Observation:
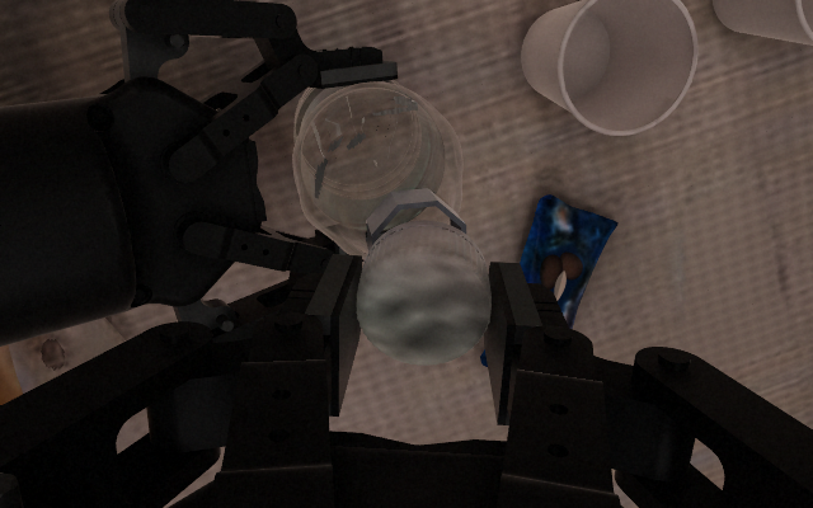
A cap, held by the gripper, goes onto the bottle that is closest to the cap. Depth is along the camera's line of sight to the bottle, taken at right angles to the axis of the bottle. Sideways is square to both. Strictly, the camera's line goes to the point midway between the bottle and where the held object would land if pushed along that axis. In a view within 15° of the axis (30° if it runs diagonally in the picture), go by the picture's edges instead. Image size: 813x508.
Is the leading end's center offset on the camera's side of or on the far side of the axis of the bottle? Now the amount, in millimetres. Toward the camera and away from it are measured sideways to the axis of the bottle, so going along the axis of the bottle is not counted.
far side, 6 mm

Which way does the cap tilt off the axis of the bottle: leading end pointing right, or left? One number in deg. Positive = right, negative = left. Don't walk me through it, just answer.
13

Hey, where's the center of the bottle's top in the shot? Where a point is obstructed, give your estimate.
[420, 248]

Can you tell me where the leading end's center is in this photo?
[424, 277]

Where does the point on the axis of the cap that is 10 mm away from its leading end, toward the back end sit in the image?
[423, 297]

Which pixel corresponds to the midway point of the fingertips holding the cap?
[423, 306]

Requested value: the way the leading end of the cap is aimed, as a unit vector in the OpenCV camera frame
[0.05, -0.43, 0.90]

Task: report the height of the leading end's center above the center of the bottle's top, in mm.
5 mm

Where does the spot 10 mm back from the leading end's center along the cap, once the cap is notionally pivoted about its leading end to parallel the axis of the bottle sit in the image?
[432, 292]

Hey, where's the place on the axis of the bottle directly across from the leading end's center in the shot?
[423, 254]

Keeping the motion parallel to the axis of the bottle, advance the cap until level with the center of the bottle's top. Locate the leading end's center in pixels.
[421, 270]
